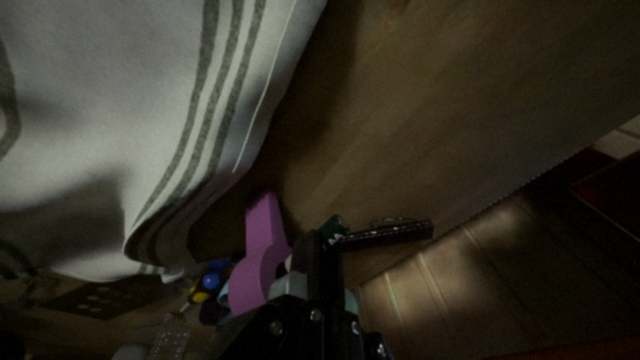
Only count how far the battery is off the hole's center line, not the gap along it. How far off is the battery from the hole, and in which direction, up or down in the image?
3.6 mm up
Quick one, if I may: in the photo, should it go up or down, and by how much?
Down, 3.6 mm
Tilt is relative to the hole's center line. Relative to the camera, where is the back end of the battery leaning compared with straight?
Toward the camera
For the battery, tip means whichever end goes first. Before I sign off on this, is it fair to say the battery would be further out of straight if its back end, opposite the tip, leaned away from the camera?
No
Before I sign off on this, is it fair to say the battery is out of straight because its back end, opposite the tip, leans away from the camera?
No
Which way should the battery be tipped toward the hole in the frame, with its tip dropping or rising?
rising
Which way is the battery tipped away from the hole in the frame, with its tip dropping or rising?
dropping
